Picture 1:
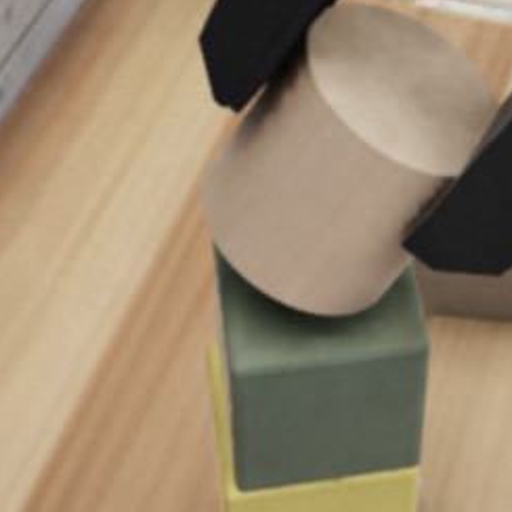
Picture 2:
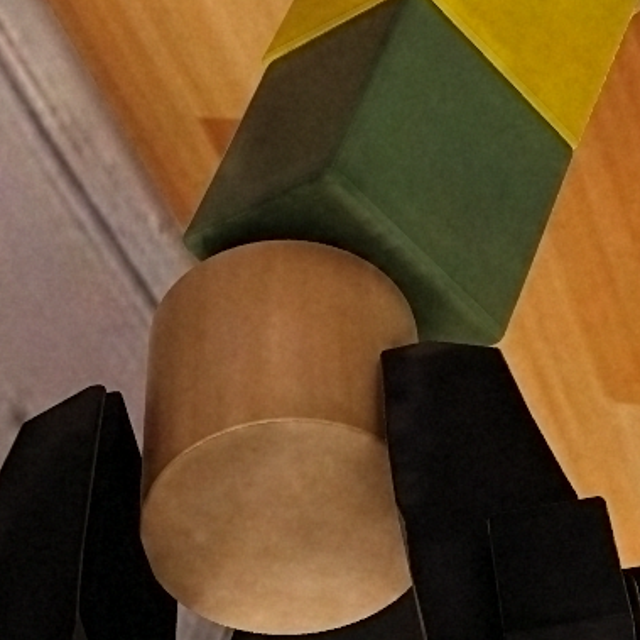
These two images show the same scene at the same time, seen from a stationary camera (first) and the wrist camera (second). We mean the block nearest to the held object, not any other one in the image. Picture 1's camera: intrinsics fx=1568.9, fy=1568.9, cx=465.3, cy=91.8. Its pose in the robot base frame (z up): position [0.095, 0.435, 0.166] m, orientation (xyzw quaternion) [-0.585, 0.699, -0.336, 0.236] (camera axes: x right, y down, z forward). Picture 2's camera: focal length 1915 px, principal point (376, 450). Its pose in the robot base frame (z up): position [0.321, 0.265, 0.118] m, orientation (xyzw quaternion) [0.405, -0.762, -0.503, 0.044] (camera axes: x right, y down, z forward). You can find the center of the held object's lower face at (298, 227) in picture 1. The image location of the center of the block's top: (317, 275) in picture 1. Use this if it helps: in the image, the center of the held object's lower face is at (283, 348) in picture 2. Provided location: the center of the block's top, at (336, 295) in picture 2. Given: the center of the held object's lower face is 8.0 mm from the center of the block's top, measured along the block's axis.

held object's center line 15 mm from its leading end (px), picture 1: (354, 155)
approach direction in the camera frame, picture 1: [-0.06, 0.75, 0.66]
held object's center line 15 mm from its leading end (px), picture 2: (286, 441)
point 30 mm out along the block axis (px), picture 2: (230, 525)
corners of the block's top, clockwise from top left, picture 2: (170, 243), (326, 178), (507, 348), (344, 395)
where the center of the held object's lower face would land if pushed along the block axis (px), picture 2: (310, 290)
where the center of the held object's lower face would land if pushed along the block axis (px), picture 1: (298, 268)

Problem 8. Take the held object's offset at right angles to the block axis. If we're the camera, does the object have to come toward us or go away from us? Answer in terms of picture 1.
toward us

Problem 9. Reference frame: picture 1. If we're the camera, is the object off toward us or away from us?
away from us

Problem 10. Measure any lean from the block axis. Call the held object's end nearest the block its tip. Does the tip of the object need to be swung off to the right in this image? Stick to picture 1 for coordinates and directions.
Yes.

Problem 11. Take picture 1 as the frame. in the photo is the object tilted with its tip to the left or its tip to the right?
left
